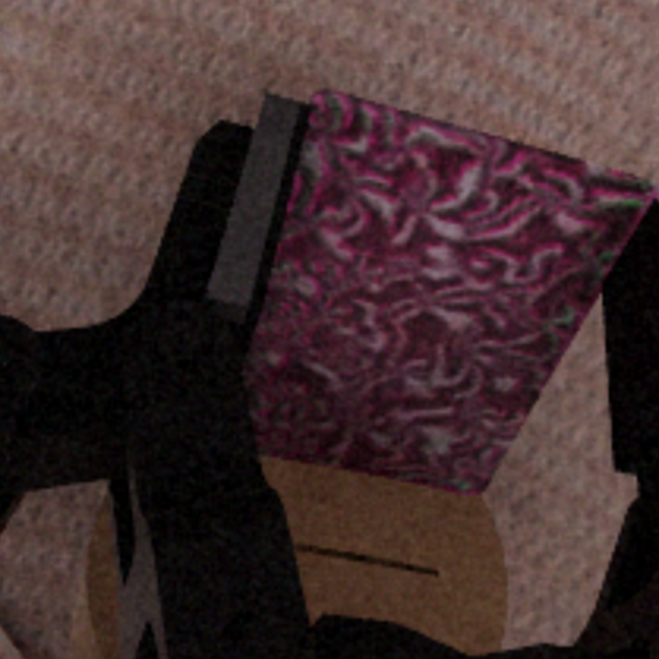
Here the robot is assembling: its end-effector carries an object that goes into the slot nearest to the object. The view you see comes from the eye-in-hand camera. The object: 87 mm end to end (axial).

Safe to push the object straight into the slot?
Not yet. Tilt the object's rear end 3° away from the camera, pivoting on its leading end. Shift the object 0.7 mm right and 4.5 mm away from the camera. Then push it straight in.
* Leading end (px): (345, 470)
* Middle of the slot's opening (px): (314, 549)
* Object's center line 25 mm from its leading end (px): (381, 392)
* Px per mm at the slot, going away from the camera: 4.2
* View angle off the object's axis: 36°
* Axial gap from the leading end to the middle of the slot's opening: 33.1 mm
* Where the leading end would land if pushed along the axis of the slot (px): (303, 565)
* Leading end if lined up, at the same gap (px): (356, 454)
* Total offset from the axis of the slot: 4.6 mm
